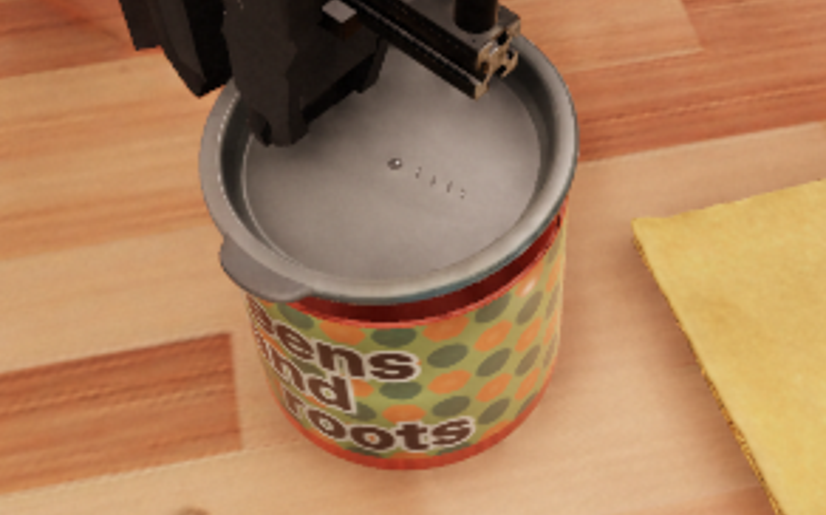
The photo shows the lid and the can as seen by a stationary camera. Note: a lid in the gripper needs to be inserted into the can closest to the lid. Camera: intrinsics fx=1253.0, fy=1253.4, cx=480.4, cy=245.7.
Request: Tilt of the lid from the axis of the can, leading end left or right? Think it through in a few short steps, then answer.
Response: Leading end at (392,160)
10 mm back along its center line: (385,124)
If it were straight, that would be at (388,122)
The difference has a component of 3.0 px left
At about 5.85 px/mm, that's 3.0 / 5.85 = 0.5 mm
Its top leans asin(0.5 / 10) = 3° that way, so its leading end points right
So: Right

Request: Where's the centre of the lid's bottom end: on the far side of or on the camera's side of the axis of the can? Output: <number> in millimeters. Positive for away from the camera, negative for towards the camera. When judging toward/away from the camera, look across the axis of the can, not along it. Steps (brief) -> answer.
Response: Leading end at (392,160), can at (393,180)
Gap along the axis ≈ 5.5 mm
Pushed straight in, it lands at (394,180)
Its miss has a component of 0.3 px away from the camera
Scale that way ≈ 4.24 px/mm
Offset = 0.3 / 4.24 = 0.1 mm
So: 0.1

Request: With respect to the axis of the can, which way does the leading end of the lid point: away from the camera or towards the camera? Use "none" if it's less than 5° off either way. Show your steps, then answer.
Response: Leading end at (392,160)
10 mm back along its center line: (385,124)
If it were straight, that would be at (388,122)
The difference has a component of 1.8 px towards the camera
At about 4.33 px/mm, that's 1.8 / 4.33 = 0.4 mm
Its top leans asin(0.4 / 10) = 2° that way, so its leading end points away from the camera
So: none

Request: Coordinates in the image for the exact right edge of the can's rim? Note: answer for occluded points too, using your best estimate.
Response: (561,163)

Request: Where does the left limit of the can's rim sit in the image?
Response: (222,197)

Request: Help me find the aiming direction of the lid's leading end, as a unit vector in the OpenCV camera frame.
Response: [0.06, 0.56, 0.83]

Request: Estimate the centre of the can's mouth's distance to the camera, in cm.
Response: 22.8 cm

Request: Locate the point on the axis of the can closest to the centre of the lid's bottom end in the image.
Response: (391,160)
